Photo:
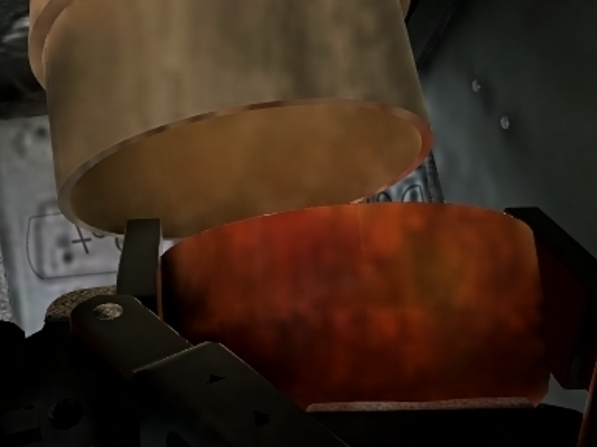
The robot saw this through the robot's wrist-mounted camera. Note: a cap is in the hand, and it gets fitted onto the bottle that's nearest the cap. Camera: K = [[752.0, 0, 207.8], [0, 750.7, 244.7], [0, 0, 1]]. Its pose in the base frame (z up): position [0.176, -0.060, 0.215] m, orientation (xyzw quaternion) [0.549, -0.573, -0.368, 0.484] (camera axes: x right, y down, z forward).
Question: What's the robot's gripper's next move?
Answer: Tilt the cap's rear end 6.6 deg to the right, pivoting on its leading end. Move the cap 15.2 mm to the left and 21.8 mm nearer to the camera. Then guide it straight on.
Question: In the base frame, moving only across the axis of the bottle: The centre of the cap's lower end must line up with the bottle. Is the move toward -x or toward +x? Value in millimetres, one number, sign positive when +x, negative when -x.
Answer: 17.6
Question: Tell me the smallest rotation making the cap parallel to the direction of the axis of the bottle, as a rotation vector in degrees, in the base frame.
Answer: [7, 0, 0]
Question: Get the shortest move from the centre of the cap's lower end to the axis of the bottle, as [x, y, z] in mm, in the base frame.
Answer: [17.6, 19.9, 0.0]
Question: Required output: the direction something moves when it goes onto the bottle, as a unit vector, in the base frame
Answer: [0.00, 0.00, -1.00]
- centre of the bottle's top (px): (244, 185)
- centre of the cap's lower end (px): (337, 259)
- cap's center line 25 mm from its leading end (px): (348, 380)
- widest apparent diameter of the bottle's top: 380 px
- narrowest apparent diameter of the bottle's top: 127 px
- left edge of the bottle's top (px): (66, 221)
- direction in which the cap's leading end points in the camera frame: [-0.04, -0.96, 0.27]
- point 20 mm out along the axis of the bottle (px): (262, 288)
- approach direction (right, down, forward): [-0.15, -0.95, 0.26]
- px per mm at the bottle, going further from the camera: 1.8
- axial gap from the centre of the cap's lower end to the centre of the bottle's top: 12.4 mm
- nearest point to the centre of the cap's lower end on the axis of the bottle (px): (255, 248)
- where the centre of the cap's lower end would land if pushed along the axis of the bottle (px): (326, 203)
